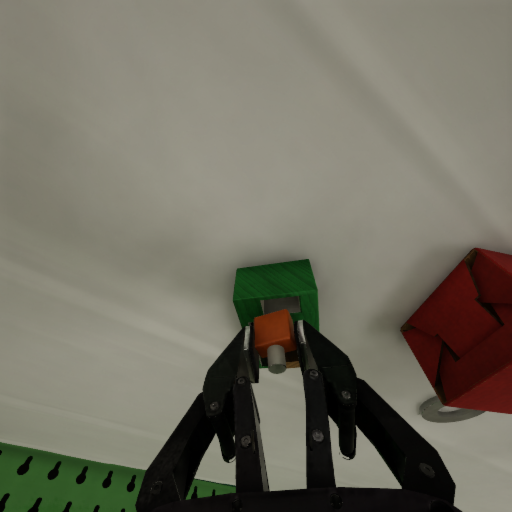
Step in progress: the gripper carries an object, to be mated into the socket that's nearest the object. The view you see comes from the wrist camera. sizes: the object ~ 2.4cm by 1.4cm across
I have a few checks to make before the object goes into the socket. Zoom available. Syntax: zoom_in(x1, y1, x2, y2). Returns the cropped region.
zoom_in(220, 280, 330, 390)
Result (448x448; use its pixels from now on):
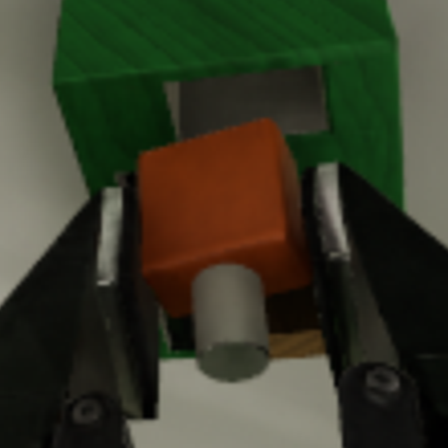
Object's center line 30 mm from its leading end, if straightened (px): [224, 325]
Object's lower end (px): [215, 154]
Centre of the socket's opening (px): [248, 110]

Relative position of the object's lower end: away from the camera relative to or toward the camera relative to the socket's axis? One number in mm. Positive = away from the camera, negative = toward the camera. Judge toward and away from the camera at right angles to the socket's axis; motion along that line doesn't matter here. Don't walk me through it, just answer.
3.7

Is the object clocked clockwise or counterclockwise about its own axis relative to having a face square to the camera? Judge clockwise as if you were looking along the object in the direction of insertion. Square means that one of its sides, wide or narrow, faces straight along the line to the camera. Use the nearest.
Counterclockwise
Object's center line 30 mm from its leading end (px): [230, 322]

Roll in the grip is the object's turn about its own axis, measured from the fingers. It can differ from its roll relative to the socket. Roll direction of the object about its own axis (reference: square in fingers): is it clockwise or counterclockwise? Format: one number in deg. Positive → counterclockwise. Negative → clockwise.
13

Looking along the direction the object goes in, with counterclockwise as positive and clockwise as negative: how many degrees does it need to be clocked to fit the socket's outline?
-12°

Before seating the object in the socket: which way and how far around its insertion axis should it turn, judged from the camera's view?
clockwise 12°
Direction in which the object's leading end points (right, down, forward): [-0.01, -0.56, 0.83]

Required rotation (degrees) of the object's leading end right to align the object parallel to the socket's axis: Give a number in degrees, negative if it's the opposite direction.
1

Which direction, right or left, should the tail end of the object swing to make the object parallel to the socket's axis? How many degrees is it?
Left, 1 deg
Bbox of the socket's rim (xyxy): [161, 66, 331, 151]
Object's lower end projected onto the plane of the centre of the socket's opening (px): [214, 127]
